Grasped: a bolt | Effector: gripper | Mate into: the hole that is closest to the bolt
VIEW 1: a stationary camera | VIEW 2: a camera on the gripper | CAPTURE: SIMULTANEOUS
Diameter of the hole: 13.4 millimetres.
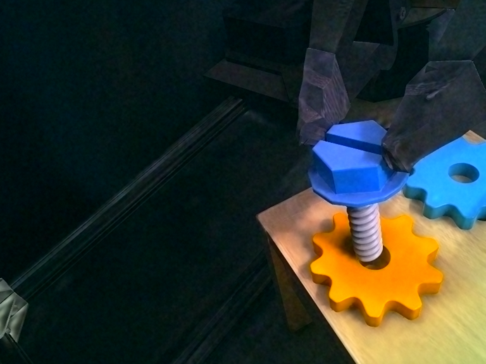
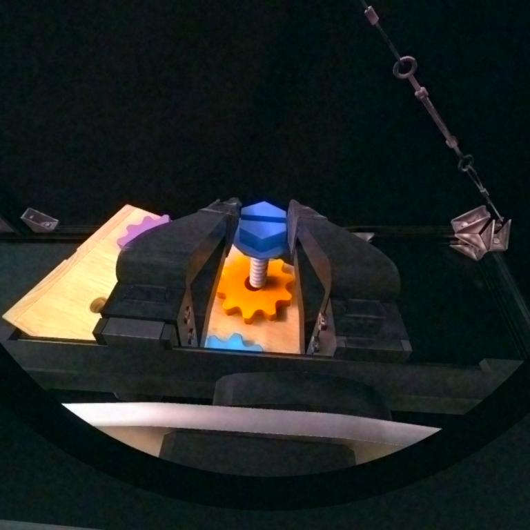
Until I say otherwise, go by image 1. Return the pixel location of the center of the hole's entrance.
(373, 255)
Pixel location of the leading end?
(367, 252)
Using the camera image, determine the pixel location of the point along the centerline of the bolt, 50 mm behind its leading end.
(355, 165)
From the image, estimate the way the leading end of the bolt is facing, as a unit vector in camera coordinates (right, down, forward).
[0.29, 0.71, 0.64]
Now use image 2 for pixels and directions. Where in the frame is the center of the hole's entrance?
(254, 282)
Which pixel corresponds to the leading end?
(257, 281)
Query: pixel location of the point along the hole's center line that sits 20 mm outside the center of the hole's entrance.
(251, 265)
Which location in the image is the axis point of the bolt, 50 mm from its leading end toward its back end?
(262, 230)
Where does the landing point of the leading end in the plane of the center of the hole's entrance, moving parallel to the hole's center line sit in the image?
(257, 282)
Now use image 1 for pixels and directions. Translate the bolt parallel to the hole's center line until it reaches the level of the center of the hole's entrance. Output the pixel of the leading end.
(367, 253)
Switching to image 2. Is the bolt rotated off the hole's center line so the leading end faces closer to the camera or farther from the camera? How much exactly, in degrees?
farther, 1°
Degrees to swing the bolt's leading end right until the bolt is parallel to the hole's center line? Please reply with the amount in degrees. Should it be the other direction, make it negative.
+7
